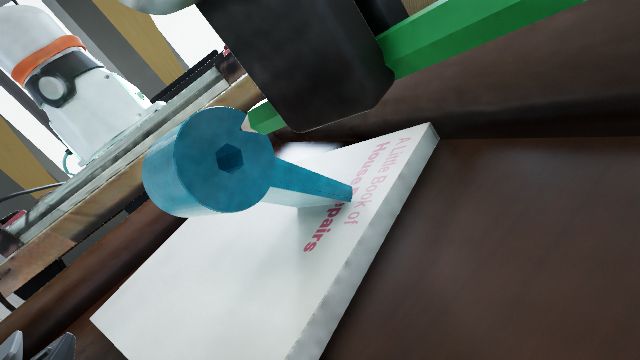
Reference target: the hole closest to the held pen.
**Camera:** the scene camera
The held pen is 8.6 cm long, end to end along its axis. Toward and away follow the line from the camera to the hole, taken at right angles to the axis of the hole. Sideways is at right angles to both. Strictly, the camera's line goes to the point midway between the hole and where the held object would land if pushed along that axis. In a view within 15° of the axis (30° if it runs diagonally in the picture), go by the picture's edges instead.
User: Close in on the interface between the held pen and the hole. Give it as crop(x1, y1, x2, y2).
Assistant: crop(170, 90, 280, 200)
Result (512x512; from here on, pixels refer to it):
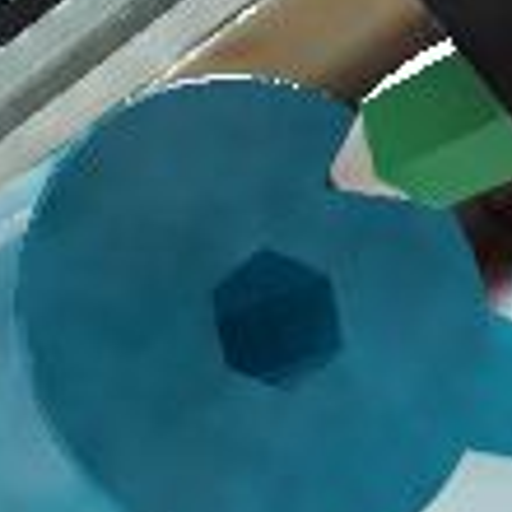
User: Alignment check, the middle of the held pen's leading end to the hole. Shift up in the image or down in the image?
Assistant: Down
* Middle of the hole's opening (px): (278, 320)
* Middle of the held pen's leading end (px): (324, 184)
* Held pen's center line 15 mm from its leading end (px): (460, 117)
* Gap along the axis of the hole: 7 mm
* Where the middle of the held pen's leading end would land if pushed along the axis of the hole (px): (271, 211)
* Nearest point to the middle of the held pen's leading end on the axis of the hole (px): (332, 299)
